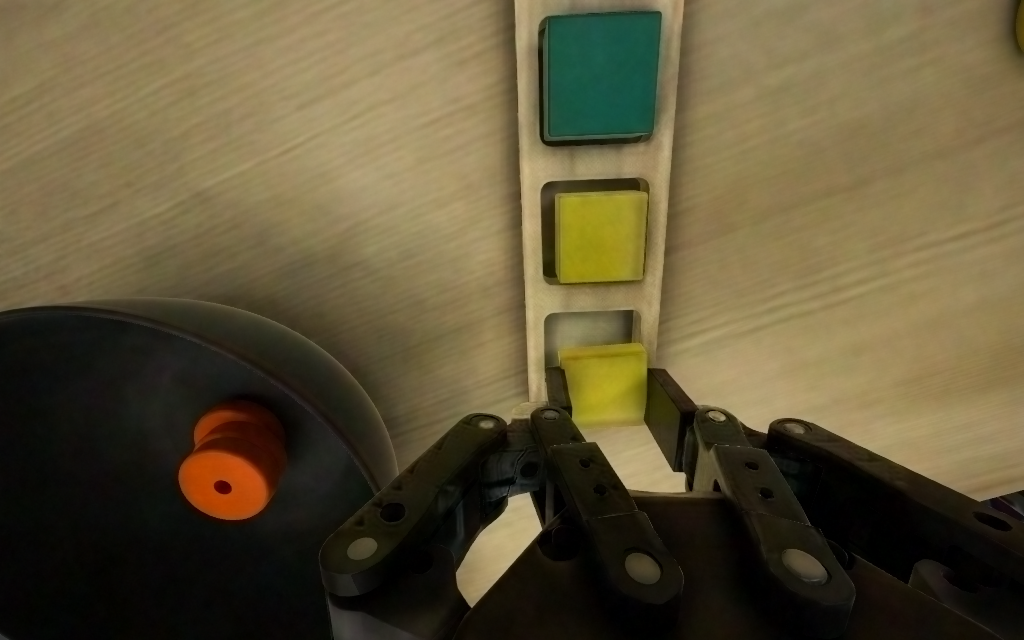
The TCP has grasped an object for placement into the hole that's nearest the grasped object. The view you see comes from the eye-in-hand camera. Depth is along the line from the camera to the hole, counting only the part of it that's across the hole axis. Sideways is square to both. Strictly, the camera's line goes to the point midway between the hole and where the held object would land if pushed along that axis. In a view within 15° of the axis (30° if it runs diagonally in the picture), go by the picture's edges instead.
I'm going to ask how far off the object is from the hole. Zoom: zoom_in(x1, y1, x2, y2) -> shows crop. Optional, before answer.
zoom_in(480, 270, 690, 480)
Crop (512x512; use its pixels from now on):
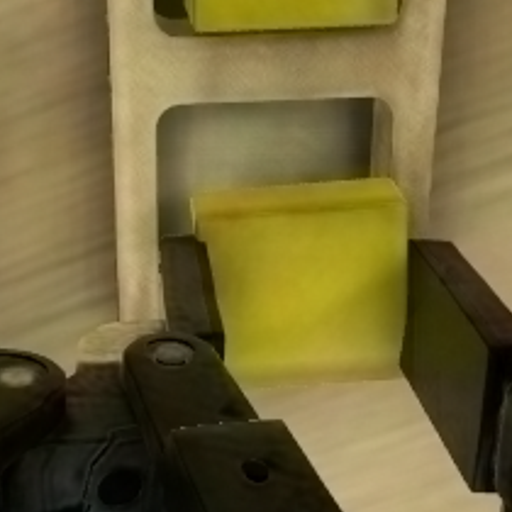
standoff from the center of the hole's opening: 7.0 mm
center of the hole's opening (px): (272, 209)
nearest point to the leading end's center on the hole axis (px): (279, 226)
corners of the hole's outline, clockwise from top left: (154, 105), (395, 95), (381, 305), (158, 313)
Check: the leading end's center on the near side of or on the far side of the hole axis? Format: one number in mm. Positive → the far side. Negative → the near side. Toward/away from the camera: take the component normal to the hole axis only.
+8.4
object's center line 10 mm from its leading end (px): (303, 299)
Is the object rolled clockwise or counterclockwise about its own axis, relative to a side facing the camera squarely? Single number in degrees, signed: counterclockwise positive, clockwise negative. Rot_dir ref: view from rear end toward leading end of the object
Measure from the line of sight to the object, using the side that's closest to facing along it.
-14
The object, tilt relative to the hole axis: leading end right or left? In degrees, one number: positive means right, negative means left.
+2
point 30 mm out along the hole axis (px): (307, 296)
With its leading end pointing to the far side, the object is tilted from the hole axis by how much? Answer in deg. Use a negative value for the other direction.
0
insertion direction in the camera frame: [0.01, -0.34, 0.94]
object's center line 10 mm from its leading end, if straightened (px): (305, 299)
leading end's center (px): (293, 269)
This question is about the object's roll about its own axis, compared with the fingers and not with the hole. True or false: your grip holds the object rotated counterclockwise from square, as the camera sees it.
True
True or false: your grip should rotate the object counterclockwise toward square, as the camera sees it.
False
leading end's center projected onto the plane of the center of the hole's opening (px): (285, 250)
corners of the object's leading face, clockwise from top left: (189, 190), (391, 174), (391, 344), (202, 357)
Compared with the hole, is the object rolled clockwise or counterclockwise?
counterclockwise
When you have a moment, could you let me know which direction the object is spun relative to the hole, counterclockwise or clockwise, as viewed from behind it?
Counterclockwise
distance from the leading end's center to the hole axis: 8.4 mm
